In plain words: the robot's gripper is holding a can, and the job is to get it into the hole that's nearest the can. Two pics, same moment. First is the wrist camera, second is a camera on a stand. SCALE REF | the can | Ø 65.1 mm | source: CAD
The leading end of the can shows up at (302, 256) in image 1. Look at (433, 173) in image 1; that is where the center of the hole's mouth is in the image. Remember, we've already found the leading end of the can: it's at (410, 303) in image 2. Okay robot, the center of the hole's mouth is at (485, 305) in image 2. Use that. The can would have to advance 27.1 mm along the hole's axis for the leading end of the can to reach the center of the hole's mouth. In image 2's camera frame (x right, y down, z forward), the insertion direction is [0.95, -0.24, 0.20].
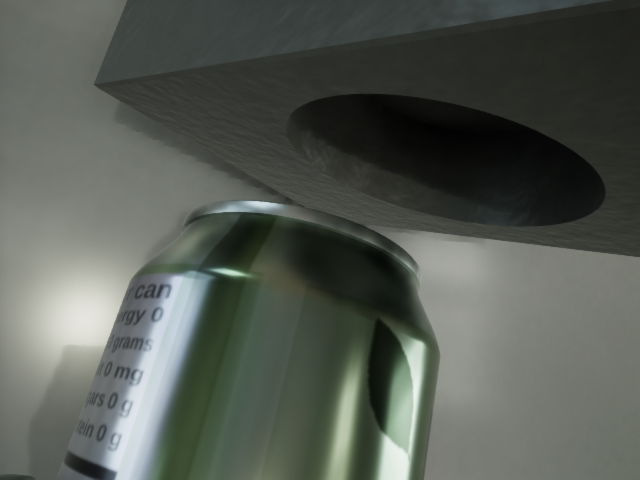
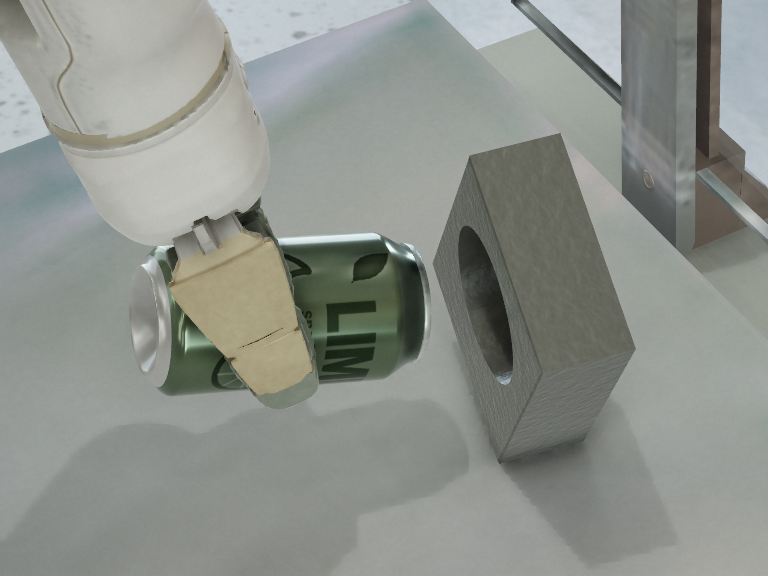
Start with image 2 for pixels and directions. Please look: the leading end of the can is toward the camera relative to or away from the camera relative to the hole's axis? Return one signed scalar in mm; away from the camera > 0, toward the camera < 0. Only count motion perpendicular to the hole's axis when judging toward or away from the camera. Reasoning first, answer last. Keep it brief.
Image 2: leading end at (410, 303), hole at (485, 305)
Image 1: leading end at (302, 256), hole at (433, 173)
Let g be the gap along the axis, d the offset away from image 2's camera, and s the offset downward in image 2
s ≈ -8.9 mm
In image 2 it looks 31.3 mm out along the axis: 0.97 g + 0.23 d = 31.3
In image 1 it looks -23.0 mm across the axis (right is positive): -0.97 d + 0.25 s = -23.0
Solving: g = 27.2 mm, d = 21.4 mm
So: 21.4
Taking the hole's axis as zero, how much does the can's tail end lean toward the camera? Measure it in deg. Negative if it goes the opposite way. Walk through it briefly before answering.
If it were straight, the can would be seen about 78° from end-on
It's seen about 70° from end-on
Its tail end leans 78 - 70 = 8° toward the camera, so its leading end points away from the camera
So: 8
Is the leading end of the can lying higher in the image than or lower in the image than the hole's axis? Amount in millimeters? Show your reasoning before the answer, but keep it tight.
Leading end at (410, 303), hole at (485, 305)
Gap along the axis ≈ 27.1 mm
Pushed straight in, it lands at (469, 288)
Its miss has a component of 20.4 px up in the image
Scale that way ≈ 2.29 px/mm
Offset = 20.4 / 2.29 = 8.9 mm
So: 8.9 mm higher
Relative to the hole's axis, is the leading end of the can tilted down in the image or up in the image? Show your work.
Leading end at (410, 303)
50 mm back along its center line: (302, 310)
If it were straight, that would be at (301, 331)
The difference has a component of 19.6 px up in the image
At about 2.31 px/mm, that's 19.6 / 2.31 = 8.5 mm
Its tail end leans asin(8.5 / 50) = 10° that way, so its leading end points down in the image
So: Down
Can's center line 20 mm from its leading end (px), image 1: (280, 343)
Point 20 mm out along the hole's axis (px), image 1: (410, 256)
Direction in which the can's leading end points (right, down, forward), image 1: [0.22, -0.90, 0.37]
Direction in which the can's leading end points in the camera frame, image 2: [0.94, -0.06, 0.33]
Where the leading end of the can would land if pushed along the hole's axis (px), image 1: (336, 145)
